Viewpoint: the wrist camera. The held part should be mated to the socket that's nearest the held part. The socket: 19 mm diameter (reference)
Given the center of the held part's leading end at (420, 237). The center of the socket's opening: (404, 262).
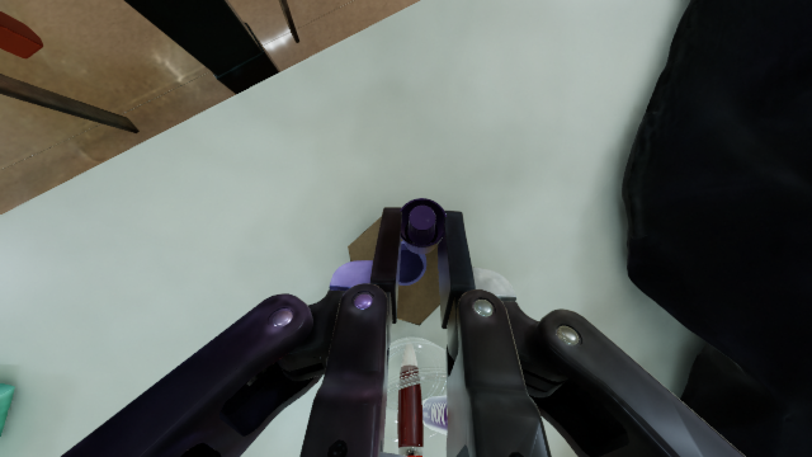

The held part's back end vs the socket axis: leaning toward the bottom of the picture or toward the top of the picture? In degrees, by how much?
1° up
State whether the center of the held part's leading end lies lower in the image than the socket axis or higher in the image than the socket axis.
higher
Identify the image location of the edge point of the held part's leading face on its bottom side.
(421, 254)
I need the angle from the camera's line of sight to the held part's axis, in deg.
14
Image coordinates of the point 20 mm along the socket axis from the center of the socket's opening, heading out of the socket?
(402, 256)
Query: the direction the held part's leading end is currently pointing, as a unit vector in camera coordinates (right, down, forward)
[0.04, 0.27, 0.96]
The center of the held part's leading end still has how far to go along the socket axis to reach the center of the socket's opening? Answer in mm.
Unclear from nearly end-on: about 4 to 18 mm. A side view would help.
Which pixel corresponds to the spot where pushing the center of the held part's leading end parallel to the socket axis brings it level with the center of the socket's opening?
(420, 244)
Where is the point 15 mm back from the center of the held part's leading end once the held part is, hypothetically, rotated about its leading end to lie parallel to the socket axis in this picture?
(421, 228)
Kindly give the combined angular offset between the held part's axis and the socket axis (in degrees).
1
